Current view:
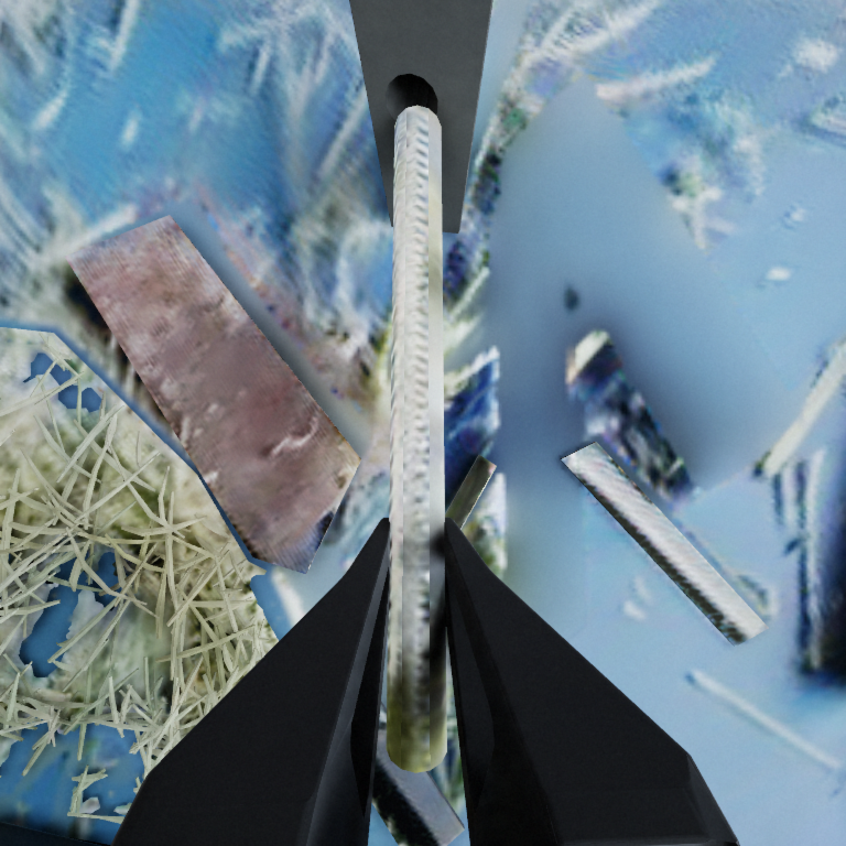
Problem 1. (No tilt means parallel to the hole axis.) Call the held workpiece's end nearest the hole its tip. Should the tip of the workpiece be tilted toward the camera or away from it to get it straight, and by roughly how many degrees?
Toward the camera, 7°
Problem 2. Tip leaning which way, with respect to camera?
Away from the camera.
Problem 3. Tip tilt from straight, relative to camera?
7° away from the camera.
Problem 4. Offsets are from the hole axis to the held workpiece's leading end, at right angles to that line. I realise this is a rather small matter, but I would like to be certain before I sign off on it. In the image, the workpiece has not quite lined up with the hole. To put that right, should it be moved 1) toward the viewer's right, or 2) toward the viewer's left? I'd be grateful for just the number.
2
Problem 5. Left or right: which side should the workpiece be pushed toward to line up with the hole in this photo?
left
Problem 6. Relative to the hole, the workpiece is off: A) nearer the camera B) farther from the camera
B
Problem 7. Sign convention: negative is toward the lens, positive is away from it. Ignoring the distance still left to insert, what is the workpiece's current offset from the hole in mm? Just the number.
7.5
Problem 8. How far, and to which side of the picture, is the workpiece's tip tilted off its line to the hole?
6° to the left
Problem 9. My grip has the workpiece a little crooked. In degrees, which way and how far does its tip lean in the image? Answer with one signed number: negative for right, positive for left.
6°
